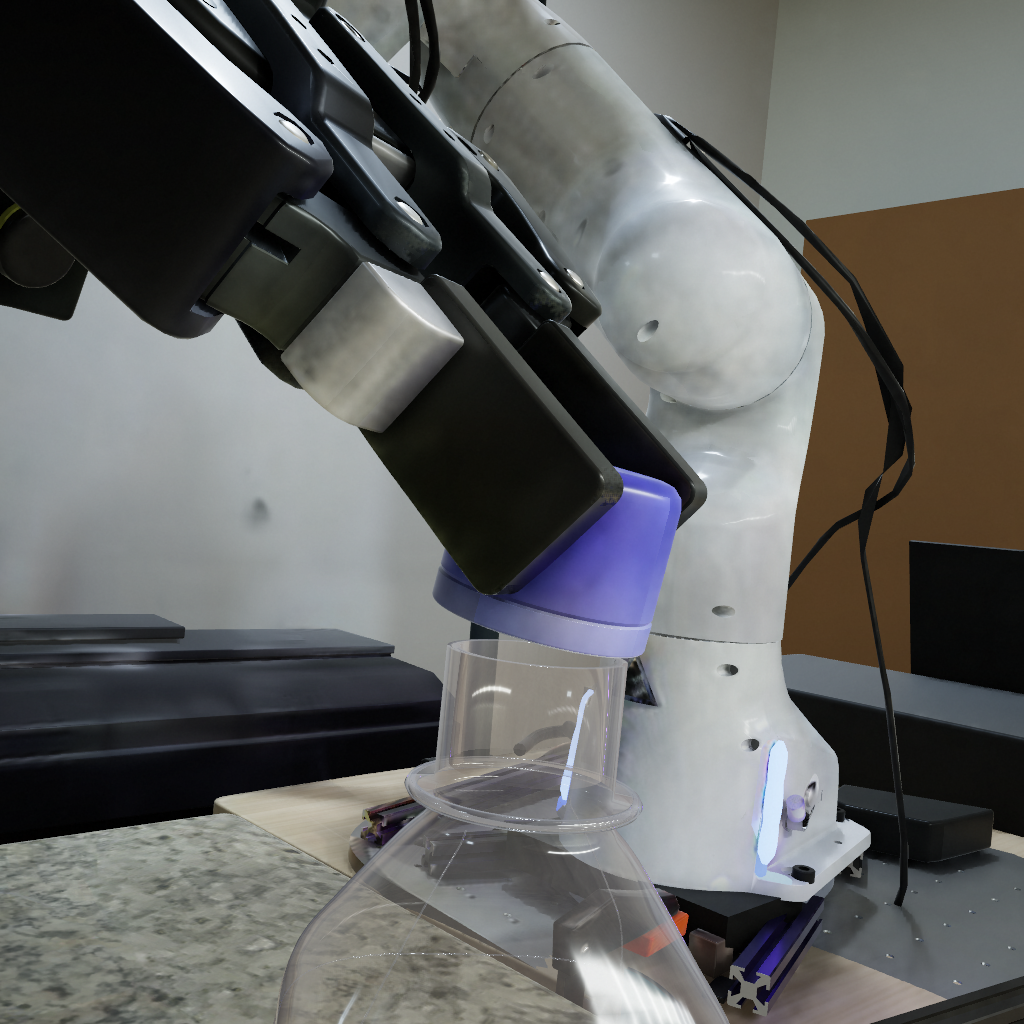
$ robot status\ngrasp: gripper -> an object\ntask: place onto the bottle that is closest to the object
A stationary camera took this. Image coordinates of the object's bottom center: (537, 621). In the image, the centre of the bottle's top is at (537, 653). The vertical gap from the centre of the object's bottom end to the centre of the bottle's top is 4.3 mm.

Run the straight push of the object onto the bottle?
Not yet. Swing the object's top 9° left and 5° farther from the camera, pivoting on its bottom. Then push it straight on.

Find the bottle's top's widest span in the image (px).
182 px

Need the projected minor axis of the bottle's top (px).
25 px

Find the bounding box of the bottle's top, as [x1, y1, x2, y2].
[447, 639, 628, 669]

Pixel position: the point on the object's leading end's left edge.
(432, 593)

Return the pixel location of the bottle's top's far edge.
(538, 642)

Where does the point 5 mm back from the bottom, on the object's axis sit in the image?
(546, 587)

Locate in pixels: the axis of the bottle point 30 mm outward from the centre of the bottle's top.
(558, 438)

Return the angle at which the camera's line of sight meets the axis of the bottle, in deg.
82°

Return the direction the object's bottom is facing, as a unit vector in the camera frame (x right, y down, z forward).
[-0.26, 0.96, 0.09]

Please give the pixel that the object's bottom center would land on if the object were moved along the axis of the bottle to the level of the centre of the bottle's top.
(534, 652)

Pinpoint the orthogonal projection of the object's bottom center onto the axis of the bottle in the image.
(540, 622)

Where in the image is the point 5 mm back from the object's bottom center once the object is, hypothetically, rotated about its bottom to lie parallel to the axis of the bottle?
(541, 586)
